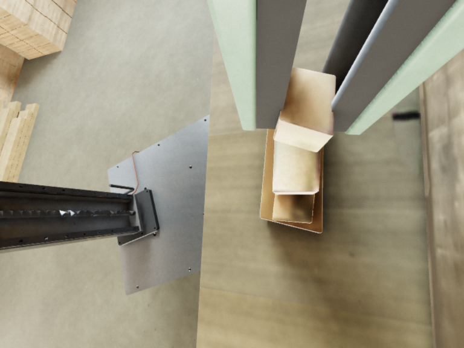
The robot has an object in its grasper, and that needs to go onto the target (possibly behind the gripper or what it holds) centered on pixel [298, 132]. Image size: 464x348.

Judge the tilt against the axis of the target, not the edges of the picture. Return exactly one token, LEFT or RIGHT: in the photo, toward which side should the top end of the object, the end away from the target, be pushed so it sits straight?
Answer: LEFT
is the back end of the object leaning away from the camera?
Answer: yes
